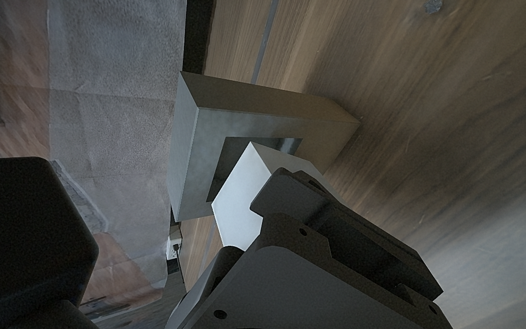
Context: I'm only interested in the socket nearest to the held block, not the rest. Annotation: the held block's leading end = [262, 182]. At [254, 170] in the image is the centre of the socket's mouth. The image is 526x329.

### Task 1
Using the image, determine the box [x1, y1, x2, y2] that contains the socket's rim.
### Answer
[205, 136, 303, 202]

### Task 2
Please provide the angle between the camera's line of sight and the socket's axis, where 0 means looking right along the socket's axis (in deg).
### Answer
54

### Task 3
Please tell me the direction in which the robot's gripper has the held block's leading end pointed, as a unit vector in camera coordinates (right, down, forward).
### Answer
[-0.38, -0.62, 0.69]

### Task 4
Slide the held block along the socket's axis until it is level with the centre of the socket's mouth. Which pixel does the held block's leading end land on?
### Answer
[257, 173]

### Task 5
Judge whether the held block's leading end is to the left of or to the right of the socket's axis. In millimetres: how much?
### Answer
1.0 mm right

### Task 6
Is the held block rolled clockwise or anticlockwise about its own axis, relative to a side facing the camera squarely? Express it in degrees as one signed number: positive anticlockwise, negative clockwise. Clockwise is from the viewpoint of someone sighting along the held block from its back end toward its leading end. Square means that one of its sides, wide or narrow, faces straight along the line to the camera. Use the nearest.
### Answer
36

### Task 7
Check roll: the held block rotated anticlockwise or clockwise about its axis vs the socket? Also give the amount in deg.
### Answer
14 degrees clockwise

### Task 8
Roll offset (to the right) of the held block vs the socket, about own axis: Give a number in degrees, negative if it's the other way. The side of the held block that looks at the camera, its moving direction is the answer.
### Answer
14

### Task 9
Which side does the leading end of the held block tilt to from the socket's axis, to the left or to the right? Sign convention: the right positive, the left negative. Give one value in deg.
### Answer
1

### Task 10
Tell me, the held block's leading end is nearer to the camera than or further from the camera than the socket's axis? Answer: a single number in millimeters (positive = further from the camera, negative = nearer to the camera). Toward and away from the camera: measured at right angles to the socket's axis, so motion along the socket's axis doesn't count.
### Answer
5.7

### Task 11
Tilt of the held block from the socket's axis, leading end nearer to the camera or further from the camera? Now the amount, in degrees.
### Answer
7 degrees further

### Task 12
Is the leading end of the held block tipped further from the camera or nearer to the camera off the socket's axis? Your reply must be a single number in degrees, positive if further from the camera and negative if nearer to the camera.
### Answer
7
